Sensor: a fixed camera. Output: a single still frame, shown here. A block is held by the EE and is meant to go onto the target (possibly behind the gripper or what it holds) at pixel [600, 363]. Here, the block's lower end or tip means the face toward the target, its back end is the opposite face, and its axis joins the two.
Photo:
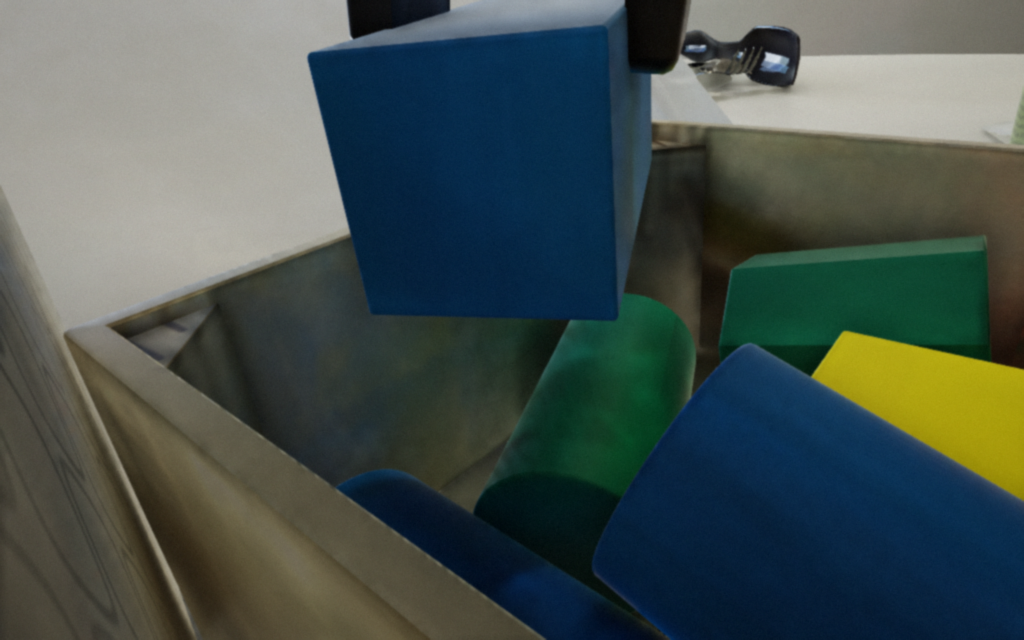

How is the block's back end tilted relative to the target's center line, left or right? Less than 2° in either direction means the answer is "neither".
neither

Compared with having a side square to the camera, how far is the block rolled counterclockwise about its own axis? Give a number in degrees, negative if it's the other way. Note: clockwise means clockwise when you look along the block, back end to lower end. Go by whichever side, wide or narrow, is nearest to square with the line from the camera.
-13.7

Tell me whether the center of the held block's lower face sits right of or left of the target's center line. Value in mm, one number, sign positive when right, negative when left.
-8

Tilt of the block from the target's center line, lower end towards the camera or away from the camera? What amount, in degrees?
Away, 1.9°

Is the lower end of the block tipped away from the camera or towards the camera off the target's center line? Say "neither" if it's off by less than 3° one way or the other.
neither

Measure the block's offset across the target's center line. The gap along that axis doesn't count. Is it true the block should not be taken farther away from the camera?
No

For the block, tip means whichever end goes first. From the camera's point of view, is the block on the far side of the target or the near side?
The near side

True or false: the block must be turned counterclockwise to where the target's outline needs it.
False

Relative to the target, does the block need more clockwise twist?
Yes.

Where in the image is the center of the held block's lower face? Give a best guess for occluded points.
(540, 222)

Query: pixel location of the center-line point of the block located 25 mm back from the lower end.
(523, 42)

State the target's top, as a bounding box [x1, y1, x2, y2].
[524, 291, 651, 474]

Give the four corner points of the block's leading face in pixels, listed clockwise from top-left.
(497, 167), (652, 161), (618, 323), (368, 316)

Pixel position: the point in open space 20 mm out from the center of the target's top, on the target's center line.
(597, 257)

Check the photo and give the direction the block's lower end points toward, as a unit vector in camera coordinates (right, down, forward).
[0.11, 0.87, 0.48]

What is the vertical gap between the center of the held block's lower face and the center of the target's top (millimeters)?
28 mm

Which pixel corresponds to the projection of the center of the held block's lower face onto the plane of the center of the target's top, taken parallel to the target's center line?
(551, 382)

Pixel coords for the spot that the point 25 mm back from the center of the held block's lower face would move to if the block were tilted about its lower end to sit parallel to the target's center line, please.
(527, 41)

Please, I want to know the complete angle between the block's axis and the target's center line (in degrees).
2.3°
